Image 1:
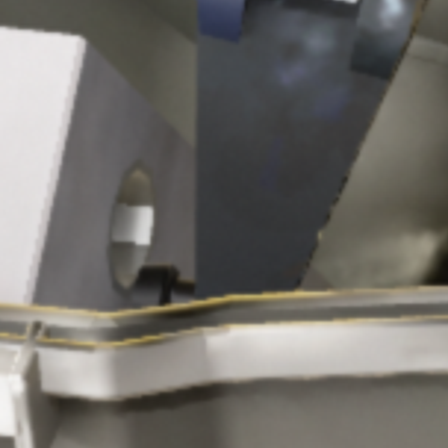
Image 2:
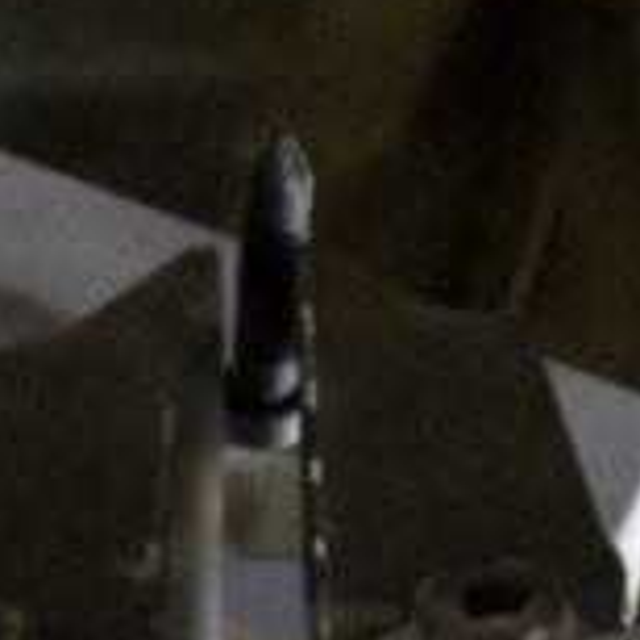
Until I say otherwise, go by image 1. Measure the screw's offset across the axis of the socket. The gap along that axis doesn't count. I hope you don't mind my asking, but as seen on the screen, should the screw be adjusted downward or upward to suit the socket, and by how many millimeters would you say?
Upward, 6.5 mm
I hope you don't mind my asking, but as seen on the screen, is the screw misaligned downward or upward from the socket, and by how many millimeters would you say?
Downward, 6.5 mm
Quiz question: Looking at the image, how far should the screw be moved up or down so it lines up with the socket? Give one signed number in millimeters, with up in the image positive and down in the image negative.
+6.5 mm
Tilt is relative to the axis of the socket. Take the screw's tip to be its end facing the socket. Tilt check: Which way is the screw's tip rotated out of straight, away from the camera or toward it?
The tip is rotated 5° toward the camera.
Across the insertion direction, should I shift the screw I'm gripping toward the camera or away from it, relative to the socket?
I should shift it toward the camera.
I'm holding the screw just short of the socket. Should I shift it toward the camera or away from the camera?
I should shift it toward the camera.
